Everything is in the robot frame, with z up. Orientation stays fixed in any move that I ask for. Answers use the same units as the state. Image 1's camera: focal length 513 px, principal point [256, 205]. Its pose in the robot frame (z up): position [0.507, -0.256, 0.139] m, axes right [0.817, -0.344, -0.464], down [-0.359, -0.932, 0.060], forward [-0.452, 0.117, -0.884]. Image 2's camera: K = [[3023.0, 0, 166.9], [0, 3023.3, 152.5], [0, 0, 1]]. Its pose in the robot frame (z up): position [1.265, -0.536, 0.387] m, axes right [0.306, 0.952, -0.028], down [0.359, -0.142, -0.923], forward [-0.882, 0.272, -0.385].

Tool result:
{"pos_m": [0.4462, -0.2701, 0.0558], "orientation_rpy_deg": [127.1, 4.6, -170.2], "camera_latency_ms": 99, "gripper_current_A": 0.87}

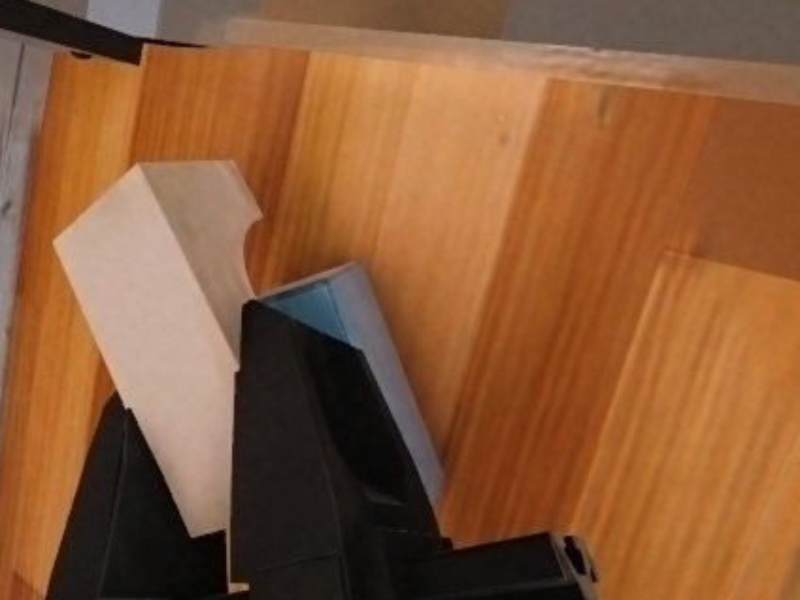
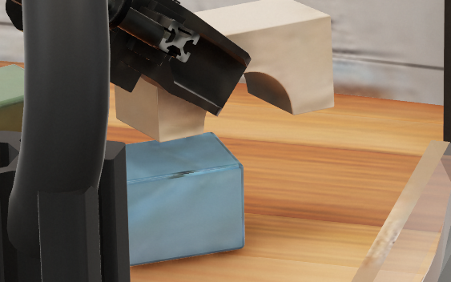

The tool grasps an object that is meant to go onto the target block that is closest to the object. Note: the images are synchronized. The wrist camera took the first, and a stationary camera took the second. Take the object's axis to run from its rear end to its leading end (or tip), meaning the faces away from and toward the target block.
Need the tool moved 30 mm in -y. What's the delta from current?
[0.0000, -0.0300, 0.0000]
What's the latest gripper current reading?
0.87 A
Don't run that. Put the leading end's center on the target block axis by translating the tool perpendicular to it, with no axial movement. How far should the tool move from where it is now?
[0.0003, -0.0296, 0.0000]
